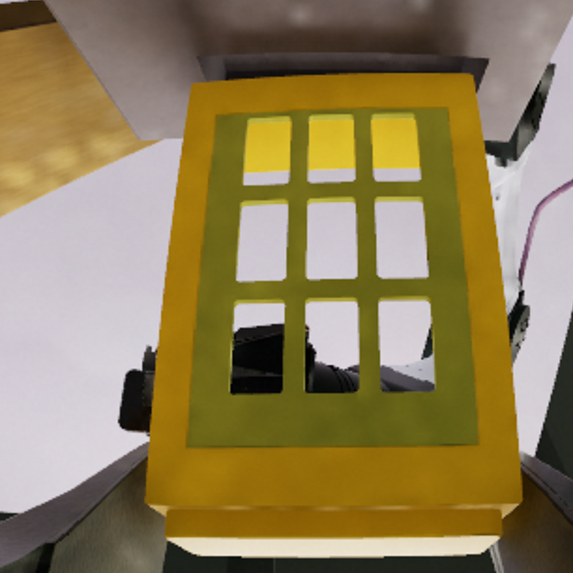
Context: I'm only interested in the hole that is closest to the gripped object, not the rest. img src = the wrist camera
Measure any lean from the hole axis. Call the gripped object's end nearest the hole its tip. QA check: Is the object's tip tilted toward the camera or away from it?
The tip is tilted 15° away from the camera.
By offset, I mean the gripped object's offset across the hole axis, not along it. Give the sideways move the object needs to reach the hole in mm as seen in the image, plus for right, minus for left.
+2.1 mm
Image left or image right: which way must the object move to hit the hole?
Image right
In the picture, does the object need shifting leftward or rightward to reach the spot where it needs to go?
It needs shifting rightward.
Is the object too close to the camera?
Yes.
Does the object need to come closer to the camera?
No.
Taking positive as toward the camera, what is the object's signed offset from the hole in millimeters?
+4.0 mm
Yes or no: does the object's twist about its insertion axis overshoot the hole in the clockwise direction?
No
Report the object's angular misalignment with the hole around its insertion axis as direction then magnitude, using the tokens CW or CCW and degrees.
CCW 2
